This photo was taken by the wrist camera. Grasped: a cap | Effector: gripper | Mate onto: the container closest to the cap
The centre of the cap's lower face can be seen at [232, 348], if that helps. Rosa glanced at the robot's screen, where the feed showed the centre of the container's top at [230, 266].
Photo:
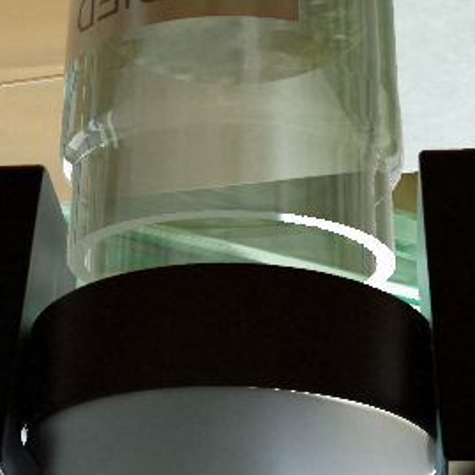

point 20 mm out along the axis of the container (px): [229, 441]
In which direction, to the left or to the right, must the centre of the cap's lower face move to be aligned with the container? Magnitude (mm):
left, 0.3 mm
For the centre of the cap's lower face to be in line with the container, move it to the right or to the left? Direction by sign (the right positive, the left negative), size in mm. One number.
-0.3
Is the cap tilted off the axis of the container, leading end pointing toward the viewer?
no
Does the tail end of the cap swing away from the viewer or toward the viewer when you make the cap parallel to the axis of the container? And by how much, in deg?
away, 8°
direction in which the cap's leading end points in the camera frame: [0.03, -0.82, 0.57]
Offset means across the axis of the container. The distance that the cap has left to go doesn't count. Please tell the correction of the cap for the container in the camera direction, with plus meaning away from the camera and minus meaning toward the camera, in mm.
+7.2 mm
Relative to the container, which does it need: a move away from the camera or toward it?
away
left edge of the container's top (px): [66, 265]
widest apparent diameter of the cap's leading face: 407 px
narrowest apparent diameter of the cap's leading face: 157 px
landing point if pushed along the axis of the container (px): [233, 247]
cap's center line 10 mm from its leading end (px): [232, 440]
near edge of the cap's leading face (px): [233, 260]
